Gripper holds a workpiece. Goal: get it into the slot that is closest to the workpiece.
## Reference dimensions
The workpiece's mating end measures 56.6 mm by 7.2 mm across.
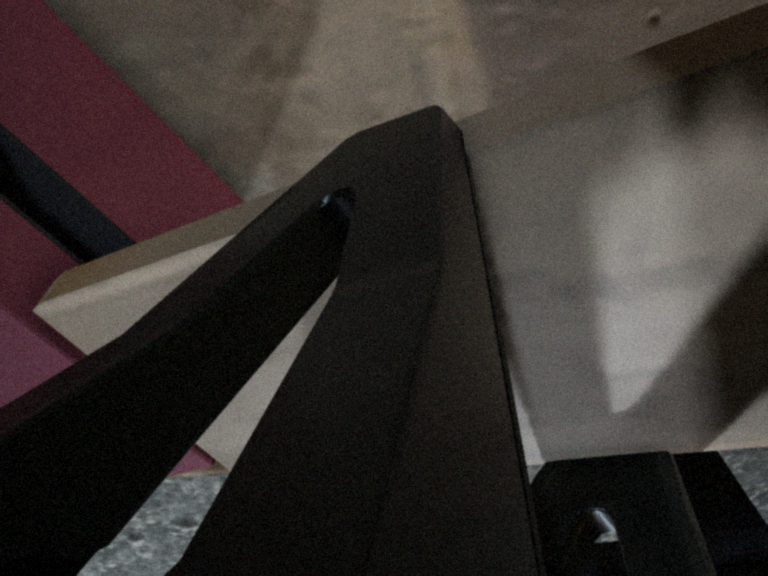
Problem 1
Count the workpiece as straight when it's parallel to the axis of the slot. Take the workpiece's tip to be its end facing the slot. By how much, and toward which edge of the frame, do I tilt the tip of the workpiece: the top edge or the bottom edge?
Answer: 5° toward the bottom edge

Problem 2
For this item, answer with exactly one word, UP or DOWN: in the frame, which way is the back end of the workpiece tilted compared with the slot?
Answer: DOWN

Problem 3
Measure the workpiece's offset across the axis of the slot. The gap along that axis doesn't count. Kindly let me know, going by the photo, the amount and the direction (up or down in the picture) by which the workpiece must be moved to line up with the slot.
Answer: Up, 28.6 mm

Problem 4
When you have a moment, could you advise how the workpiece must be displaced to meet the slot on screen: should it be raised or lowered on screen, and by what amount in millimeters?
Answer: Raised, 28.6 mm
